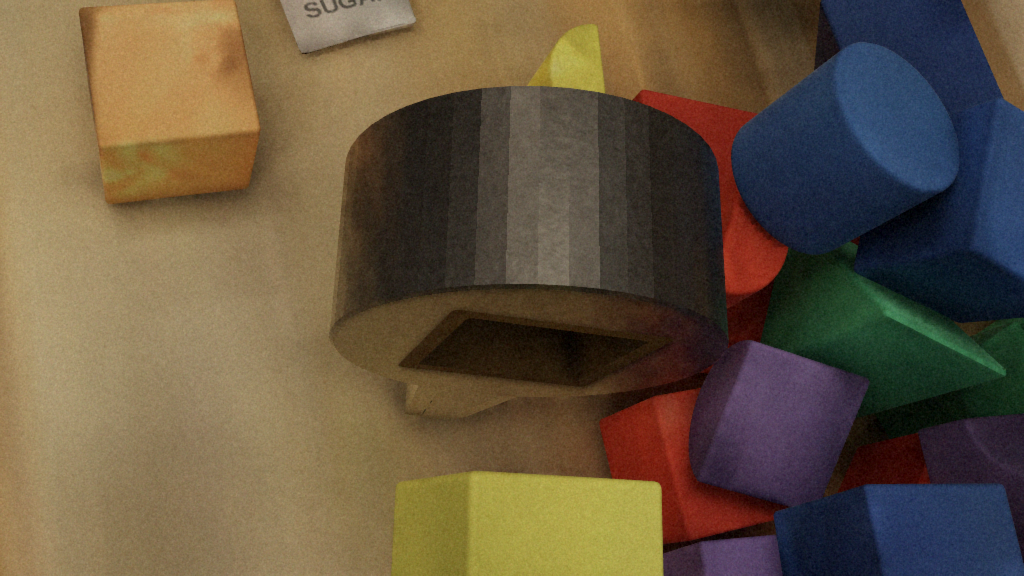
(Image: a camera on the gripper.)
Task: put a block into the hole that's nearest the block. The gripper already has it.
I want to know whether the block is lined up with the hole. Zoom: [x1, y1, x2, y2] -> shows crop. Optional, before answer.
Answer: [270, 46, 800, 576]
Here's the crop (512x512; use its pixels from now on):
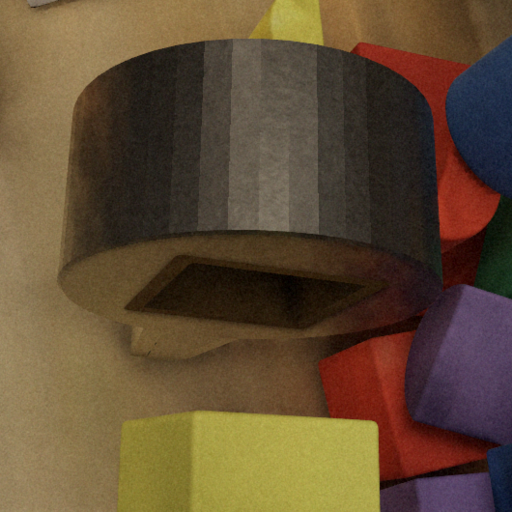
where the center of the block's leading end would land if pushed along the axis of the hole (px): (247, 275)

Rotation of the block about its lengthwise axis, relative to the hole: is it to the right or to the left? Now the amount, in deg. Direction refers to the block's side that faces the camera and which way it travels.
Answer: right, 7 deg

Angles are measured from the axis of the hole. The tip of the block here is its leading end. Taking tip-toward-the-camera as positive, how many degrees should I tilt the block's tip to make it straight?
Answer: -4 degrees

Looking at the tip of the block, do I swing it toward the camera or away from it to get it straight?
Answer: Away
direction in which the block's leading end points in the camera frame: [0.02, -0.96, 0.27]

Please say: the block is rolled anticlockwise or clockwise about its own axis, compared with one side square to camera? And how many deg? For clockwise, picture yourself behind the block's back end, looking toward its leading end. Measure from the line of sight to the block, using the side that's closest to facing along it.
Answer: clockwise, 28 deg
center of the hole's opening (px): (249, 297)

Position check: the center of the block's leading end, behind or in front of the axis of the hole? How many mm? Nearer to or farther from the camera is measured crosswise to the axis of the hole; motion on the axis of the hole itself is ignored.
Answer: in front, 15.5 mm

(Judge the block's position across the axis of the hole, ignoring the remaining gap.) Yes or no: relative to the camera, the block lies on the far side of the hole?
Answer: No
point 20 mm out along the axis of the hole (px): (247, 390)
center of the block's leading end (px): (244, 420)
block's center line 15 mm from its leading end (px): (243, 504)
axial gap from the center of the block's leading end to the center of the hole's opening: 28.1 mm

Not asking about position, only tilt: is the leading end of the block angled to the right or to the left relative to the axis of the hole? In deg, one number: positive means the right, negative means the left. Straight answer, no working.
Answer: 0
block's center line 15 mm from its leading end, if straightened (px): (243, 504)
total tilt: 4 deg
